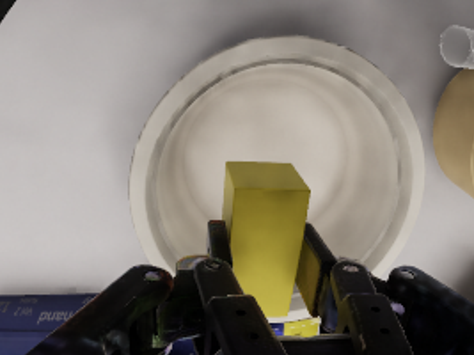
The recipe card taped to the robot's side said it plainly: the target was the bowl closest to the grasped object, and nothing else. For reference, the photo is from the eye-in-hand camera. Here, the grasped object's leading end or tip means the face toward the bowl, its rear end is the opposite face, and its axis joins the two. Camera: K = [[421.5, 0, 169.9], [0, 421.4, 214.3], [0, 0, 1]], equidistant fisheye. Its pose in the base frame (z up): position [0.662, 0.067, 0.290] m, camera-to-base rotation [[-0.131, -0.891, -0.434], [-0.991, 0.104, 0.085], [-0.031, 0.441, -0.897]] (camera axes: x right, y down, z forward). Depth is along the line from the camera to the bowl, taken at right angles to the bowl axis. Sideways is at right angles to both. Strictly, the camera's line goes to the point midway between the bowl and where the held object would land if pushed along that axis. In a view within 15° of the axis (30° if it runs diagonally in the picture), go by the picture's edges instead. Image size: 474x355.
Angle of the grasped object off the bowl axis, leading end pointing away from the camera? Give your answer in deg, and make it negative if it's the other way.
-1
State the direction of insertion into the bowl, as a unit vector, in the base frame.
[0.00, 0.00, -1.00]
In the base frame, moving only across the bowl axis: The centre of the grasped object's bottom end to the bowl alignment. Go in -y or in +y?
-y
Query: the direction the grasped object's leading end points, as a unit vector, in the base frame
[0.00, 0.01, -1.00]
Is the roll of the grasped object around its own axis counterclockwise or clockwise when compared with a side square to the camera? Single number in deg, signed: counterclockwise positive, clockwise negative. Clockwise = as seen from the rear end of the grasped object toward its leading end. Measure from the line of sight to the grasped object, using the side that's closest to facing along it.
-22
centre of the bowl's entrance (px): (286,199)
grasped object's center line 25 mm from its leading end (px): (262,254)
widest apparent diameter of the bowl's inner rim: 273 px
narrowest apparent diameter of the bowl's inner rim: 248 px
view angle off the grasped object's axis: 29°
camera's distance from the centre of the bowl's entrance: 20.9 cm
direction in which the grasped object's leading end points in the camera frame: [0.02, -0.44, 0.90]
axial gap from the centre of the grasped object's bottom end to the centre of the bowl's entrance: 23.1 mm
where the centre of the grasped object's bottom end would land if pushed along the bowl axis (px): (245,202)
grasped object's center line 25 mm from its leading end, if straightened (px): (261,253)
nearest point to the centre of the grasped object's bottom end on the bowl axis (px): (298,220)
